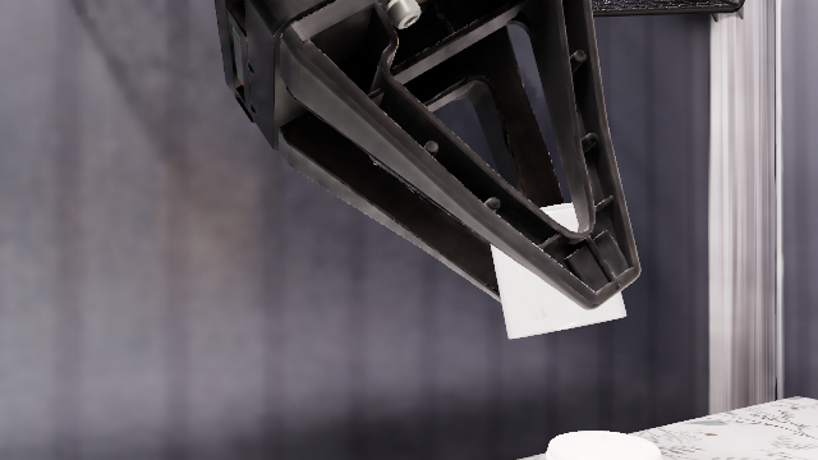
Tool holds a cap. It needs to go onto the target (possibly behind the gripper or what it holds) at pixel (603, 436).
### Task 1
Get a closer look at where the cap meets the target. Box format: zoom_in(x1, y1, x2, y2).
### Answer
zoom_in(450, 190, 720, 460)
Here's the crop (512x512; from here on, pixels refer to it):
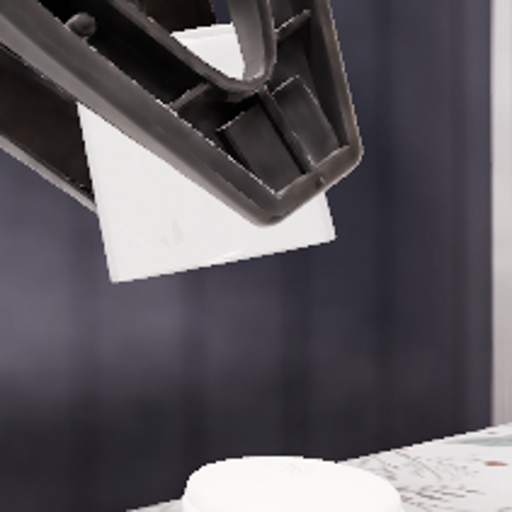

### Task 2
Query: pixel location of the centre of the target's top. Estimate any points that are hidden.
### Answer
(291, 468)

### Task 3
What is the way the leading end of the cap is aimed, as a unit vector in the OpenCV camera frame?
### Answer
[0.18, 0.97, -0.18]

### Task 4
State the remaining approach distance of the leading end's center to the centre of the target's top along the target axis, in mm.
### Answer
21.4 mm

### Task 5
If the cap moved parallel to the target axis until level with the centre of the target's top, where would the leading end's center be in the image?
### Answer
(223, 446)

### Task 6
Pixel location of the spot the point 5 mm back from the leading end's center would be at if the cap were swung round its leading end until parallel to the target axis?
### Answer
(222, 218)

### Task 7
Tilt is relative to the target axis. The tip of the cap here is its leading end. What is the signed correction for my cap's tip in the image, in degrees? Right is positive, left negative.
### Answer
-12.5°

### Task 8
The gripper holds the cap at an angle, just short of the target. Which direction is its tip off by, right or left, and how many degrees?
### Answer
Right, 12.5 degrees

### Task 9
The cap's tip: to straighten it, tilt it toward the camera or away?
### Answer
Away, by 7.8°.

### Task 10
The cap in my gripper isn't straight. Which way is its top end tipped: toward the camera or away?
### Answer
Away from the camera.

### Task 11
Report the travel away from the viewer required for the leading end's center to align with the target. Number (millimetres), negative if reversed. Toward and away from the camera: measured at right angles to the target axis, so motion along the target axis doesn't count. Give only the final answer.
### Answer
-7.8
